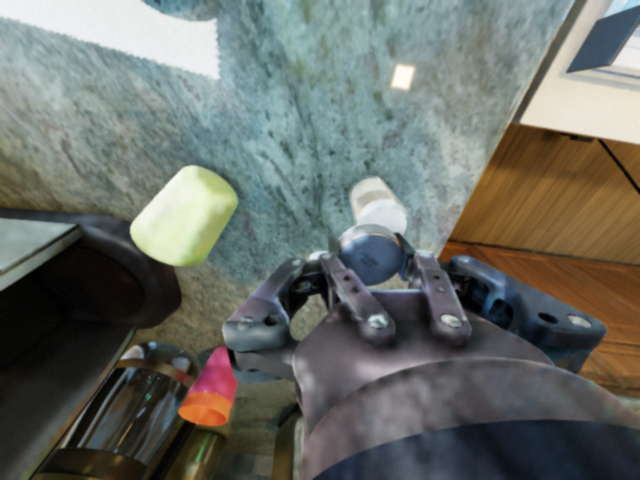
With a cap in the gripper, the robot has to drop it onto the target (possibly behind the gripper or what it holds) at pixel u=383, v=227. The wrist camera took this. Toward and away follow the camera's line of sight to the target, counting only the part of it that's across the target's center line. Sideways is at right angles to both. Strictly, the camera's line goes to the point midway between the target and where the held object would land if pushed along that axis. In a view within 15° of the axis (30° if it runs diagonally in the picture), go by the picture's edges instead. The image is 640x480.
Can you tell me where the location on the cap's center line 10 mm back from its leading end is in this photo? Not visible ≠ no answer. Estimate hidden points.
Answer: (368, 258)
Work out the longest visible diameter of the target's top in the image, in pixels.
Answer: 51 px
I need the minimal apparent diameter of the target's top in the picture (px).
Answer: 42 px
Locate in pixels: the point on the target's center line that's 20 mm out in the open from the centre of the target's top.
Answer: (389, 240)
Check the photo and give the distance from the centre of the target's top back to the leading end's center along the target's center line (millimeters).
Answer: 22.6 mm
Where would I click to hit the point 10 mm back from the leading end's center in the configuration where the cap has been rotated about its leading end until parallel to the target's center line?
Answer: (368, 258)
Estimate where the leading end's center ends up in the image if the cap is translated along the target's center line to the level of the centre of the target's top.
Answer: (362, 235)
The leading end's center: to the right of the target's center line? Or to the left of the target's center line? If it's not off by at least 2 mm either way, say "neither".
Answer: left
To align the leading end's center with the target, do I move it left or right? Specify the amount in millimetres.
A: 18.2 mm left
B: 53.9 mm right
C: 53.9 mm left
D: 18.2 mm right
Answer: D
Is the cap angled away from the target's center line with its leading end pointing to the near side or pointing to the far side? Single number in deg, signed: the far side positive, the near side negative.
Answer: 1.8
